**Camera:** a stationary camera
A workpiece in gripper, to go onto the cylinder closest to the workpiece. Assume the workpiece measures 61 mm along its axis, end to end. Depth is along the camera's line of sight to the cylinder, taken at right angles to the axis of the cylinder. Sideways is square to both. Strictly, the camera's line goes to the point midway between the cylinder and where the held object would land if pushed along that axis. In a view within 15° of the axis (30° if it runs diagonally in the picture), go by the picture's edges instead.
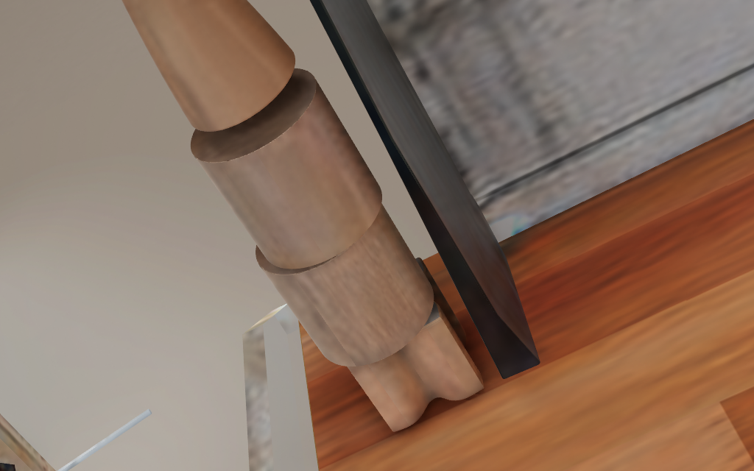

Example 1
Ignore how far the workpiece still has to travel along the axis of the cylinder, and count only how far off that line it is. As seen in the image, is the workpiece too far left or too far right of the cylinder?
Too far right
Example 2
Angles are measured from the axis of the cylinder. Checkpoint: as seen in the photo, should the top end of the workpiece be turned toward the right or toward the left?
right
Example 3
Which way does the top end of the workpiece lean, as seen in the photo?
Left
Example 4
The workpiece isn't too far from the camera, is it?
No, it isn't.
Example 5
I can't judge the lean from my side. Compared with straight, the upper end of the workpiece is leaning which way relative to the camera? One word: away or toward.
toward
